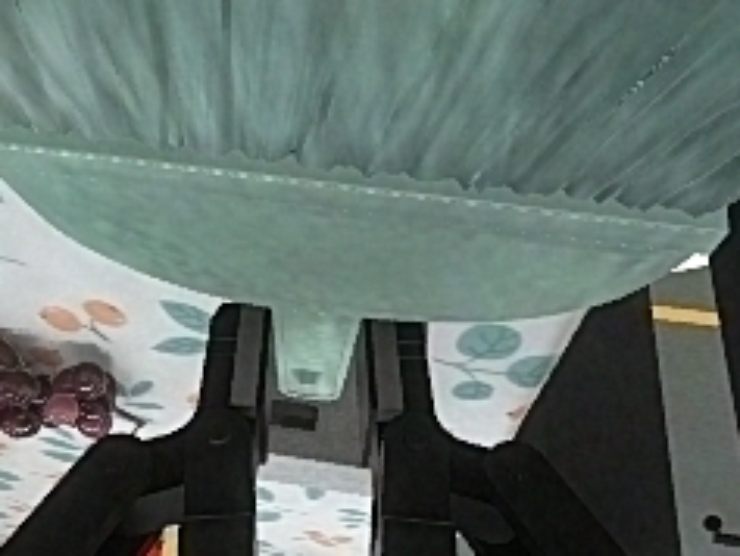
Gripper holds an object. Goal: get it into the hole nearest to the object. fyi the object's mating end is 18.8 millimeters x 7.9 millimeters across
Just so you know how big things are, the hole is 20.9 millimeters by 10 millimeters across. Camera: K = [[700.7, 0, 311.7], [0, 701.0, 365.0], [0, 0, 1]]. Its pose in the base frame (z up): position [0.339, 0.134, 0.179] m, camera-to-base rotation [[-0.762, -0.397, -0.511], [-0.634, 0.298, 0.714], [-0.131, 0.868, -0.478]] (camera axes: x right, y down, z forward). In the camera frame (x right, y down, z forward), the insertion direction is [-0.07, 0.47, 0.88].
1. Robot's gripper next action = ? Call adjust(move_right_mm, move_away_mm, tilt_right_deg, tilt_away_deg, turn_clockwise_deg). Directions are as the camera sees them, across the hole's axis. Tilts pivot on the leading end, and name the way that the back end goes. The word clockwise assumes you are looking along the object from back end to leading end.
adjust(-6.2, 2.4, 0, 11, 2)
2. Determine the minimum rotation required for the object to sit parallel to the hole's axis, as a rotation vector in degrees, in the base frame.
[9, 7, 0]
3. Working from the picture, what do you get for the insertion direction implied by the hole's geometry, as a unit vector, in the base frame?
[-0.58, 0.81, 0.00]
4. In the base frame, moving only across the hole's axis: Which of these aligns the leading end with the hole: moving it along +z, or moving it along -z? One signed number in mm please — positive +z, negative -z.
-2.3
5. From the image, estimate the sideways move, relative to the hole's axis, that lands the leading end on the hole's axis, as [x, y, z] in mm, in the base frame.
[5.1, 3.6, -2.3]
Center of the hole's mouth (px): (287, 414)
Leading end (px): (310, 387)
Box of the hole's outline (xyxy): [256, 397, 319, 431]
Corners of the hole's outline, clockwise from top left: (261, 397), (319, 406), (315, 431), (256, 422)
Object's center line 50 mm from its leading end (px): (319, 334)
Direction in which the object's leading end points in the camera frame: [-0.05, 0.29, 0.95]
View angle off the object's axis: 15°
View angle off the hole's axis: 24°
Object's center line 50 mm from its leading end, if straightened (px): (323, 299)
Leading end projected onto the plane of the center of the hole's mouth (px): (304, 422)
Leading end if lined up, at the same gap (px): (291, 378)
